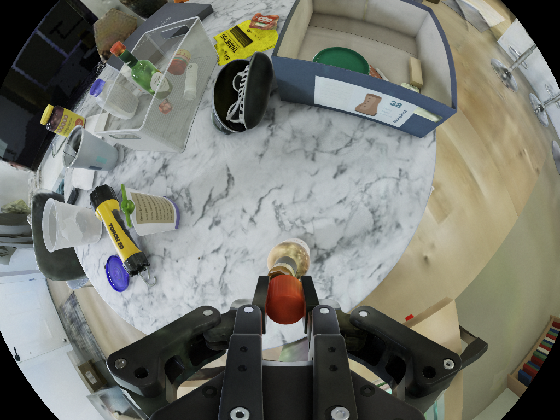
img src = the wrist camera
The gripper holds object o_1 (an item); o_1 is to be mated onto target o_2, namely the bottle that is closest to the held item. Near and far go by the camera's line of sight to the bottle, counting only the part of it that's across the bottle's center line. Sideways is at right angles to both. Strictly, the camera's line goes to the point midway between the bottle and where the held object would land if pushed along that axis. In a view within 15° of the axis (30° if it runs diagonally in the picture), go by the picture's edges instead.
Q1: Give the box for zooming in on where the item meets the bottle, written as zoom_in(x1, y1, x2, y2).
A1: zoom_in(220, 240, 320, 340)
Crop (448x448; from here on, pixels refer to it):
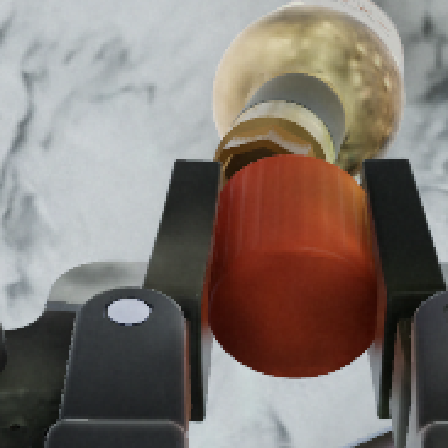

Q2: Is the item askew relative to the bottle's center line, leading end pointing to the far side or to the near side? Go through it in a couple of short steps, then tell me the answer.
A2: Leading end at (293, 222)
20 mm back along its center line: (293, 302)
If it were straight, that would be at (277, 268)
The difference has a component of 27.8 px to the far side
At about 7.21 px/mm, that's 27.8 / 7.21 = 3.9 mm
Its back end leans asin(3.9 / 20) = 11° that way, so its leading end points to the near side
So: Near side

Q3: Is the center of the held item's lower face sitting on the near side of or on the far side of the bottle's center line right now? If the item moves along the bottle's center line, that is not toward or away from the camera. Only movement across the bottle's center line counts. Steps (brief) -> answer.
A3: Leading end at (293, 222), bottle at (260, 194)
Gap along the axis ≈ 16.2 mm
Pushed straight on, it lands at (304, 192)
Its miss has a component of 17.6 px to the near side
Scale that way ≈ 5.82 px/mm
Offset = 17.6 / 5.82 = 3.0 mm
So: Near side

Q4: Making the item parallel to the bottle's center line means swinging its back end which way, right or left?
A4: Left
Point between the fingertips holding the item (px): (292, 216)
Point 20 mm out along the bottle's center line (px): (241, 230)
